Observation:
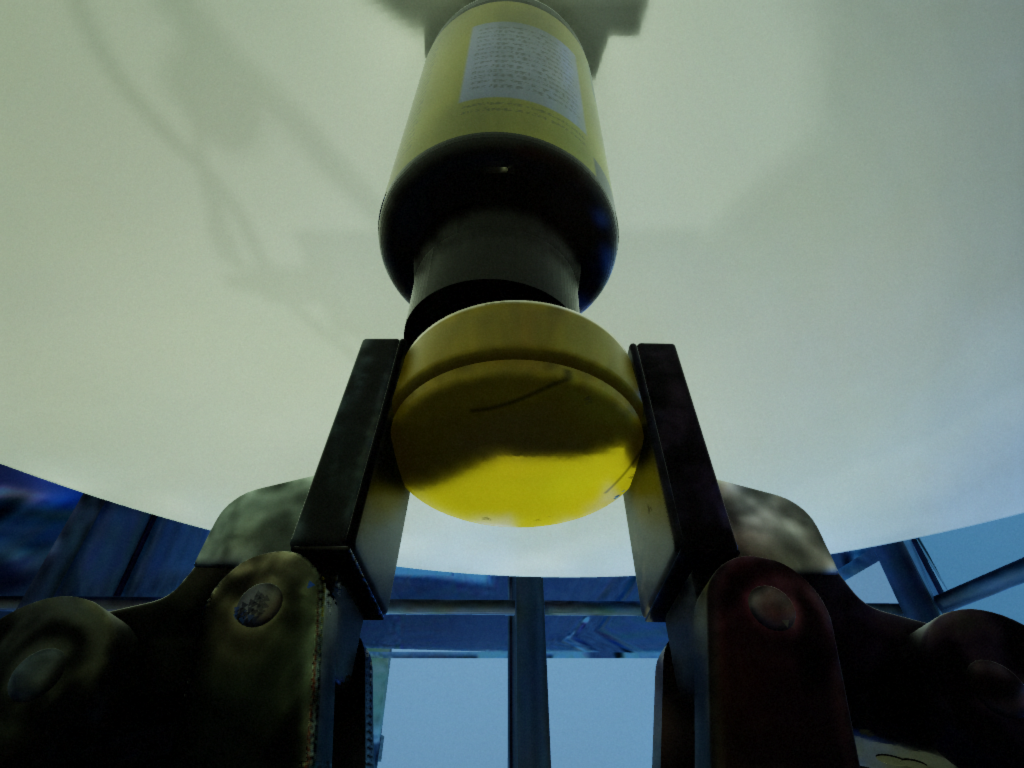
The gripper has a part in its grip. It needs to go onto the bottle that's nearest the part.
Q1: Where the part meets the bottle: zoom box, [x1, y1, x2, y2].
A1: [320, 230, 700, 610]
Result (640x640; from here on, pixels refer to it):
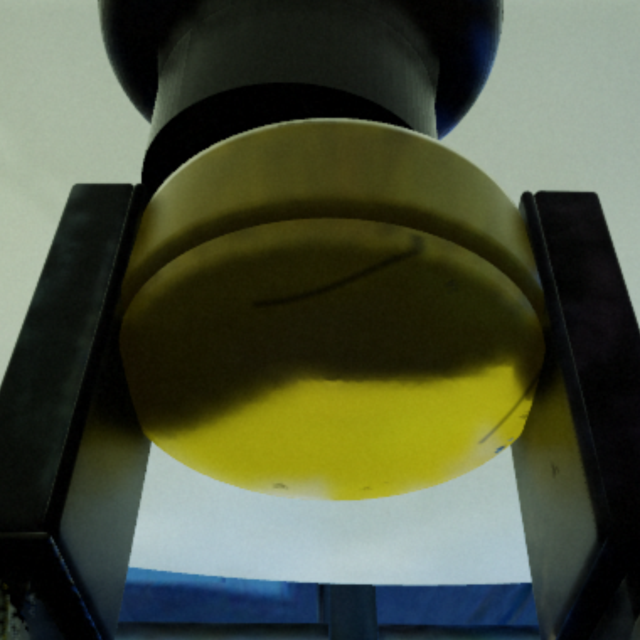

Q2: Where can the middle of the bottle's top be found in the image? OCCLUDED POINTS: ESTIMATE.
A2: [292, 198]

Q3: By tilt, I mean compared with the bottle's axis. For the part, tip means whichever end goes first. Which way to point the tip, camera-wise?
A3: Toward the camera.

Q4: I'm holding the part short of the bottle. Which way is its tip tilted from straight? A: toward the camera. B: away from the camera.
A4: B

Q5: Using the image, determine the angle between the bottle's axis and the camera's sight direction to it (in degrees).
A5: 48°

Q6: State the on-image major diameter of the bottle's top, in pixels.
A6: 301 px

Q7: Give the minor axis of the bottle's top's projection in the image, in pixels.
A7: 204 px

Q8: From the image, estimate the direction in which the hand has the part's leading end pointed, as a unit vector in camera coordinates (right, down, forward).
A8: [0.02, -0.71, 0.70]

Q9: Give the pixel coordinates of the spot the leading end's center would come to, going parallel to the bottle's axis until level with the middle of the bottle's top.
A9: [332, 214]

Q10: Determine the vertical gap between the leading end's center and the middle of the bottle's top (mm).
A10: 8.6 mm

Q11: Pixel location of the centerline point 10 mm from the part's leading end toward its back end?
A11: [330, 355]

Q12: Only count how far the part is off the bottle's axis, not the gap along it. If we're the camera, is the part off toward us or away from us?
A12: away from us

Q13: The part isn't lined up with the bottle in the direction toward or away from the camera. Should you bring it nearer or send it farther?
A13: Nearer

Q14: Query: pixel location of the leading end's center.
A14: [331, 278]

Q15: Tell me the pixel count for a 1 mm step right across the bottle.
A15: 9.4
